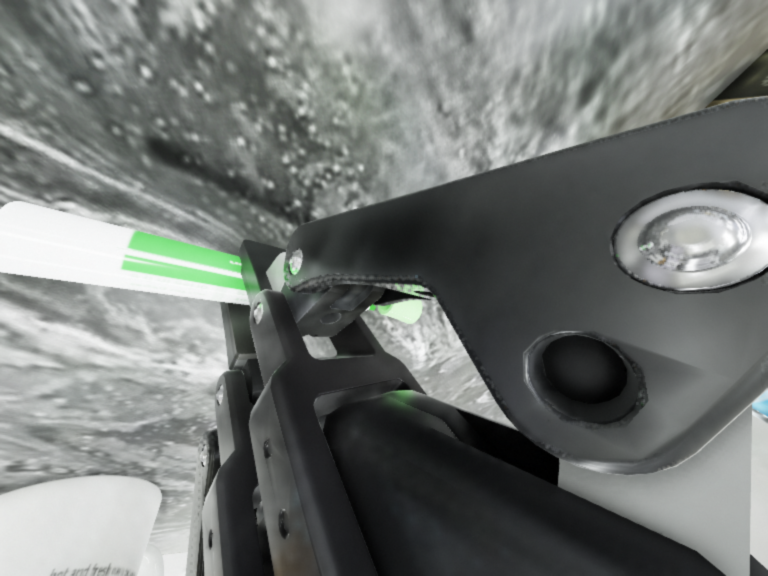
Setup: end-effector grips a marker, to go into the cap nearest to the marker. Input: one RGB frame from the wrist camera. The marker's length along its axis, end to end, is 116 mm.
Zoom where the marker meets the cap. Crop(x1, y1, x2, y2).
crop(330, 250, 430, 350)
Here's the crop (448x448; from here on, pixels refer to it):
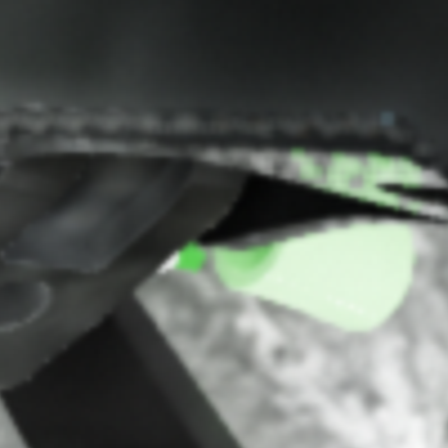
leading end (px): (196, 256)
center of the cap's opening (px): (250, 227)
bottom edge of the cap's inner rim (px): (235, 272)
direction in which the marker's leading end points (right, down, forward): [0.70, 0.20, 0.69]
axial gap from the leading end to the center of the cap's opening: 8.2 mm
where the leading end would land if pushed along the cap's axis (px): (246, 272)
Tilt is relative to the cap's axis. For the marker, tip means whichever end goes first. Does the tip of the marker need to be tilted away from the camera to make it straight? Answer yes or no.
no
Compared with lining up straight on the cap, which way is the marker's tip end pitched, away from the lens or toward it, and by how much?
Away from the lens, 9.7°
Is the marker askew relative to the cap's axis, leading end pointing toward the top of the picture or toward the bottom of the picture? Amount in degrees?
5.0 degrees up
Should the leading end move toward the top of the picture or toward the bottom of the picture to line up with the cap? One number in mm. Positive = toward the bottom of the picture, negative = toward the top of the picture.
-5.9
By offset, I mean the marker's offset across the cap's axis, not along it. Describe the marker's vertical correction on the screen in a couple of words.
Move it up
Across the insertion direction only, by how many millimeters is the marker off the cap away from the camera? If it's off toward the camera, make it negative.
-2.4 mm
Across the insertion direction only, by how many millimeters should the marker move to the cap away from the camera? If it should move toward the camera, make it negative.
+2.4 mm
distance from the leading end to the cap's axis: 6.4 mm
